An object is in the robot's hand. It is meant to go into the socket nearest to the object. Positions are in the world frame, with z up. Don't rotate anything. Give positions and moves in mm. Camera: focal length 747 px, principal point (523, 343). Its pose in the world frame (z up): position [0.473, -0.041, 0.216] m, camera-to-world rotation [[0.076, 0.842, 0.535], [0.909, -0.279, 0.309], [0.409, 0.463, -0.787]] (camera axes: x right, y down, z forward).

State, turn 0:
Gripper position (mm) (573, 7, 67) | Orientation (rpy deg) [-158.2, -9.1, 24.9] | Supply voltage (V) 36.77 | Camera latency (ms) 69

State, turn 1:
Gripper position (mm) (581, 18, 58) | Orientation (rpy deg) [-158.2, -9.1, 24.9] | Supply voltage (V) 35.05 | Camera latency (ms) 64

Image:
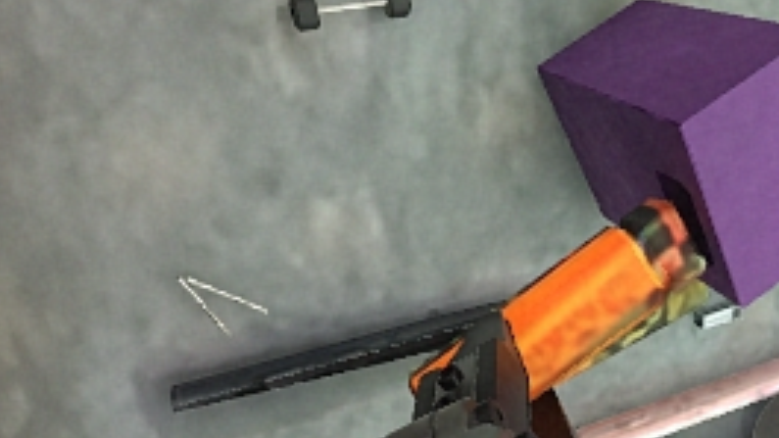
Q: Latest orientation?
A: [-158.2, -9.1, 24.9]

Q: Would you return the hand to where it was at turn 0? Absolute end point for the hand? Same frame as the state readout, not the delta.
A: (573, 7, 67)
